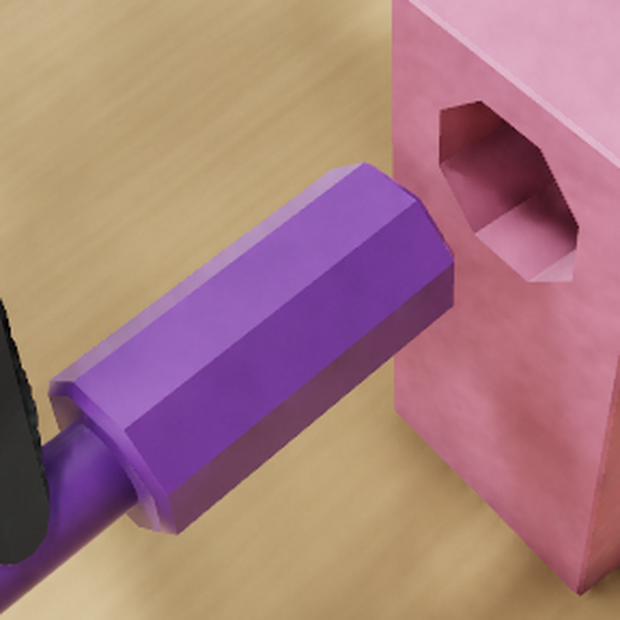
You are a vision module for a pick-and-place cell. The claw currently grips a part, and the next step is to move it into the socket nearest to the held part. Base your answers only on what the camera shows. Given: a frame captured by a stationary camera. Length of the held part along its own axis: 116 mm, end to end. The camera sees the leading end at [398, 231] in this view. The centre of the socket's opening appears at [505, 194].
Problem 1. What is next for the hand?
Tilt the part's tail end 5° up in the image and 2° farther from the camera, pivoting on its leading end. Shift the part 3 mm down in the image and 1 mm closer to the camera. Then slide it straight in.
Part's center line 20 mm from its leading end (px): [258, 341]
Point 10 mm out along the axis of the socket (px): [434, 239]
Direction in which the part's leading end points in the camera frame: [0.73, -0.56, 0.40]
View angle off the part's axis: 64°
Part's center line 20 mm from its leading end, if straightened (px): [246, 328]
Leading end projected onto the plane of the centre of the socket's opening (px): [485, 176]
